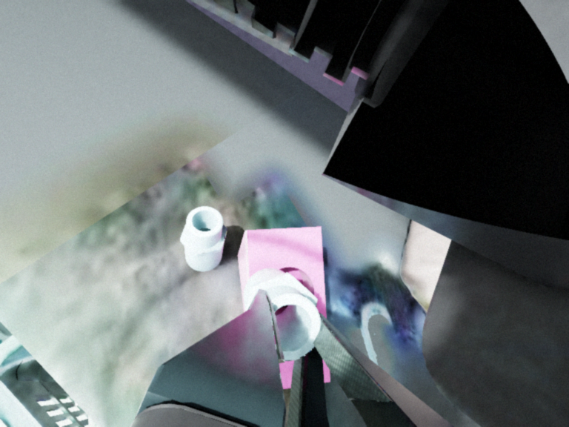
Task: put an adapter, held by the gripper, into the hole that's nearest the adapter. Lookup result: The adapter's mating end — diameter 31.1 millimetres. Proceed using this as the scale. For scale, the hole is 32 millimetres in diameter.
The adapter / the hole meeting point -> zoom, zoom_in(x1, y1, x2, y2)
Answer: zoom_in(180, 210, 360, 390)
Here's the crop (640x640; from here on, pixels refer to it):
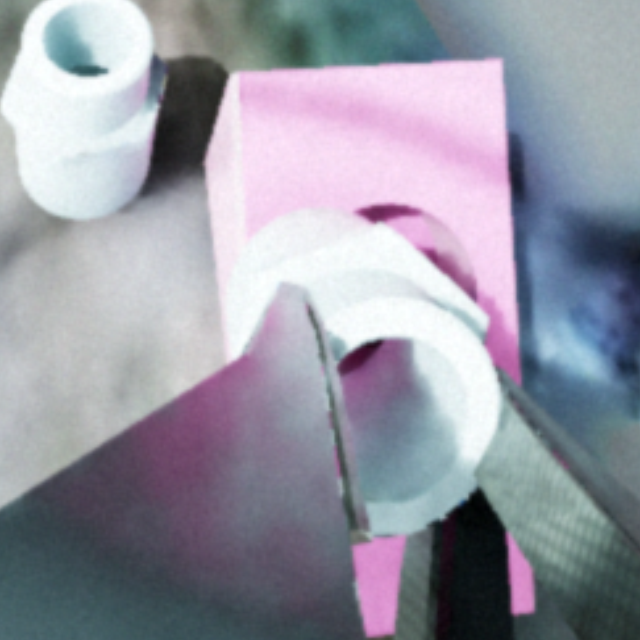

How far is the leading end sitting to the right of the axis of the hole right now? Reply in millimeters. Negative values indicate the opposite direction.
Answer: -12.0

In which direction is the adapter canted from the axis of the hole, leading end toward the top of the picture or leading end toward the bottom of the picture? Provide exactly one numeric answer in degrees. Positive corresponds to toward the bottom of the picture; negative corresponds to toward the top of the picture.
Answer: 0

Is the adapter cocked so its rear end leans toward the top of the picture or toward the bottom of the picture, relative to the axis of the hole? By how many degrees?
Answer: 0 degrees

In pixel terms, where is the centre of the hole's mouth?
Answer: (387, 298)

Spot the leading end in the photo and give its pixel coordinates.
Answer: (319, 300)

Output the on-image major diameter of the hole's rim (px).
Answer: 192 px

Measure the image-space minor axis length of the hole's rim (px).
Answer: 181 px

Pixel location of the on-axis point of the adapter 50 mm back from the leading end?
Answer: (373, 388)

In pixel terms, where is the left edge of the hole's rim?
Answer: (294, 301)

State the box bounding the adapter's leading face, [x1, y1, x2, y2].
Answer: [226, 207, 408, 395]

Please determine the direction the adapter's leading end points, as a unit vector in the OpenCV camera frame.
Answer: [-0.18, 0.08, 0.98]

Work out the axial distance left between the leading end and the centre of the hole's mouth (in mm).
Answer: 1.7 mm

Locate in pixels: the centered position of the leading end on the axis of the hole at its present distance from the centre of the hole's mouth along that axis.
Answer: (389, 300)
